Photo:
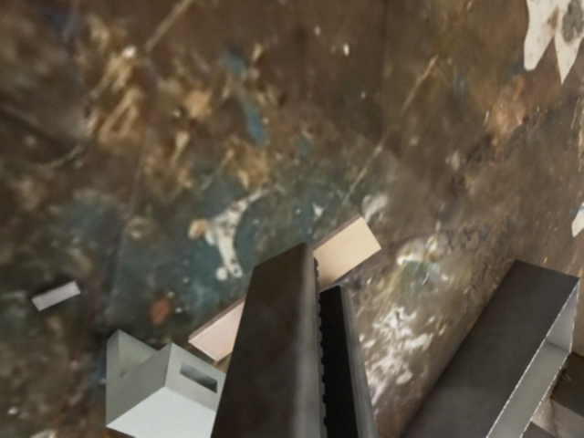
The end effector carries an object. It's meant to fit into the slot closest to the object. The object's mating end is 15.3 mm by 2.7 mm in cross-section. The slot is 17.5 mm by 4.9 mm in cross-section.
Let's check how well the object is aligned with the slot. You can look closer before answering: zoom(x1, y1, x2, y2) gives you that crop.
zoom(120, 280, 260, 420)
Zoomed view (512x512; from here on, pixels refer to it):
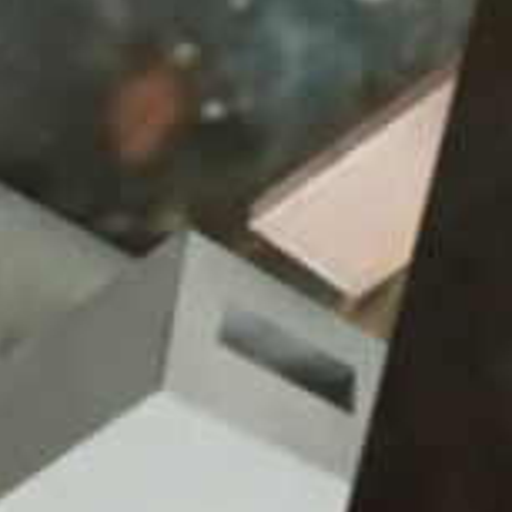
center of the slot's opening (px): [290, 356]
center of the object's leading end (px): [303, 253]
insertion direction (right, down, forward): [-0.80, 0.59, 0.16]
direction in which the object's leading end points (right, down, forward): [-0.80, 0.59, 0.14]
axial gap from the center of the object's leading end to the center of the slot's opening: 3.6 mm
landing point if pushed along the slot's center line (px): [275, 272]
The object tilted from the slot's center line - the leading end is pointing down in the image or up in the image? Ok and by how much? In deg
0 degrees
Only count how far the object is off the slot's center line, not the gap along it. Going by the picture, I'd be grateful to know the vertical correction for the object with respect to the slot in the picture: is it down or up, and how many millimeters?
Down, 7.4 mm
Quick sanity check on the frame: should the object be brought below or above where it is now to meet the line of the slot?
Below
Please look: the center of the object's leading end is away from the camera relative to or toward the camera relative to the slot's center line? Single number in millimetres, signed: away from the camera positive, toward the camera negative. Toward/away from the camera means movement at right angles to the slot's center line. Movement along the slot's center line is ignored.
+4.1
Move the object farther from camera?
No
